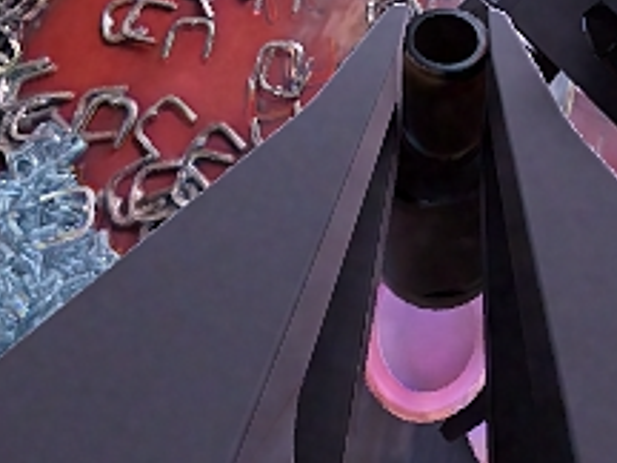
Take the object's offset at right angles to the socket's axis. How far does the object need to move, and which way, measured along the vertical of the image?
13 mm toward the bottom

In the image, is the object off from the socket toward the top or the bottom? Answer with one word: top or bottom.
top

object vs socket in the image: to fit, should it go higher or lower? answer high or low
low

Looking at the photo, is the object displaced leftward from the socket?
No

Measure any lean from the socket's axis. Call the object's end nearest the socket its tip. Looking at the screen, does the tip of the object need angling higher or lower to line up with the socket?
Higher
